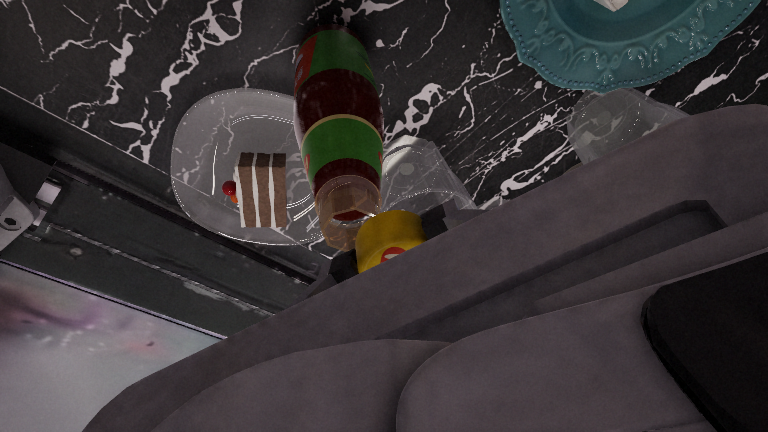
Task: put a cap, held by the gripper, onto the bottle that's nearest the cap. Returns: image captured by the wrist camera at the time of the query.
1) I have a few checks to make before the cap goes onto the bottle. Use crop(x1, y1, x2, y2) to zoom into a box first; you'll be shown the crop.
crop(300, 90, 510, 300)
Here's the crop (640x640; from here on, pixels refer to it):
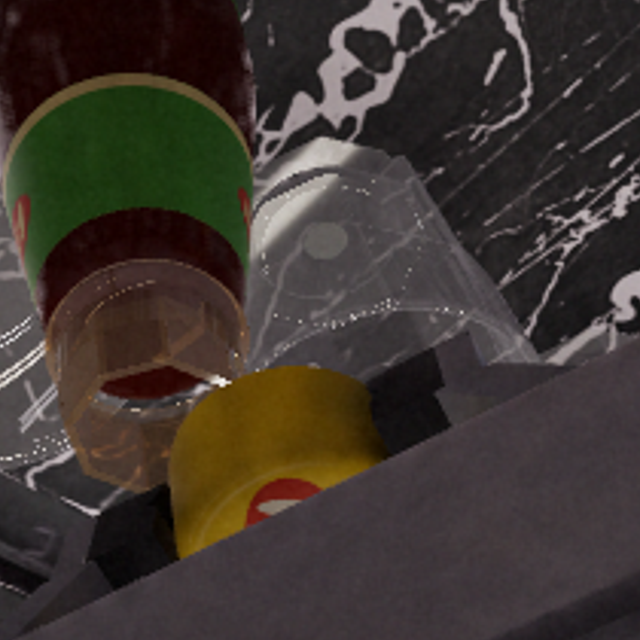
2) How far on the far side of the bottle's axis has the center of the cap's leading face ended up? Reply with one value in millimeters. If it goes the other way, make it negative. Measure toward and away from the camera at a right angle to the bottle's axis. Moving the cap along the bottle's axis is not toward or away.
-1
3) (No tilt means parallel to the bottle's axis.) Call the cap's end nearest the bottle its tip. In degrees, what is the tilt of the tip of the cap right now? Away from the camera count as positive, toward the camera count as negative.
+5°
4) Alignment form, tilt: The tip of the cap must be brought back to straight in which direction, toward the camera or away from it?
The tip must be brought back 5° toward the camera.
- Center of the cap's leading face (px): x=285, y=460
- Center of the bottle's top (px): x=157, y=429
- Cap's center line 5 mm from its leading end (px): x=290, y=484
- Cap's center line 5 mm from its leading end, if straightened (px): x=291, y=486
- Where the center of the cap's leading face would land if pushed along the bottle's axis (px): x=274, y=406
